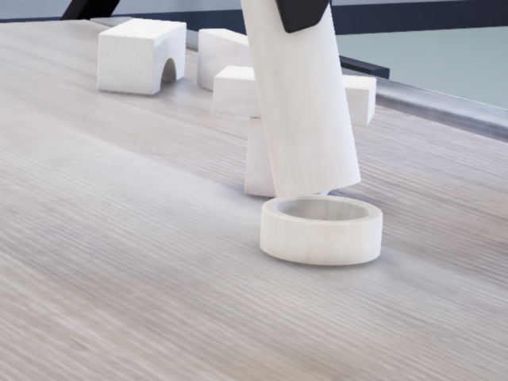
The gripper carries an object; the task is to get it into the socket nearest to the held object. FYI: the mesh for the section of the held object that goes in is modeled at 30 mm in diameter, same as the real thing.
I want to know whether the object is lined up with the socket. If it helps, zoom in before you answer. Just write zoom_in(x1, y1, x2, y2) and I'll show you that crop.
zoom_in(150, 0, 440, 290)
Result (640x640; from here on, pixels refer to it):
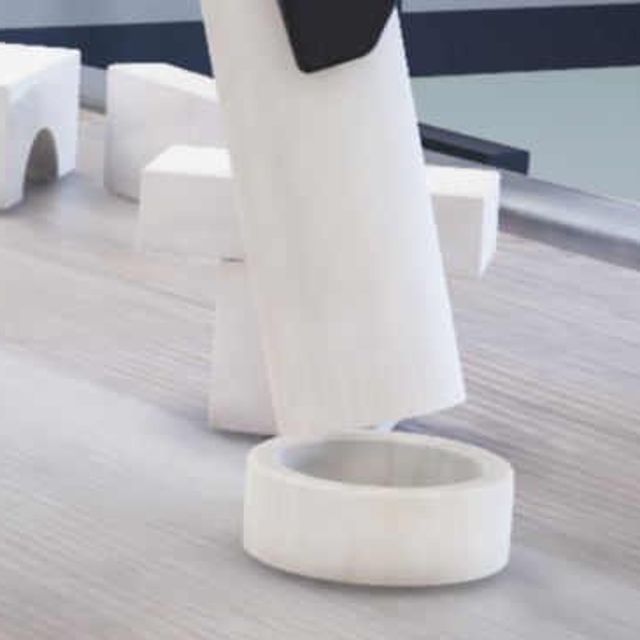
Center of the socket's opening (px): (381, 459)
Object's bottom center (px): (372, 416)
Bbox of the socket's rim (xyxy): [276, 434, 485, 486]
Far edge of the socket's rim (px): (382, 434)
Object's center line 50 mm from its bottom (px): (314, 103)
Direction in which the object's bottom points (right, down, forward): [0.18, 0.98, 0.09]
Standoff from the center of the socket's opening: 7.0 mm
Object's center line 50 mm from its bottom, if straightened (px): (392, 102)
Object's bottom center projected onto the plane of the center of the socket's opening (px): (369, 459)

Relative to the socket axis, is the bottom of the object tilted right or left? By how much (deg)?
Right, 14 degrees

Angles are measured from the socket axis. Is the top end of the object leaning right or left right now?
Left

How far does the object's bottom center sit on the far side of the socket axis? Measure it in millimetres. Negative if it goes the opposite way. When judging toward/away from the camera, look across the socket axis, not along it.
-0.5

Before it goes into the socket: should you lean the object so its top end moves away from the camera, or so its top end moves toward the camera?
toward

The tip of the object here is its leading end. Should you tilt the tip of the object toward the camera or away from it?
away
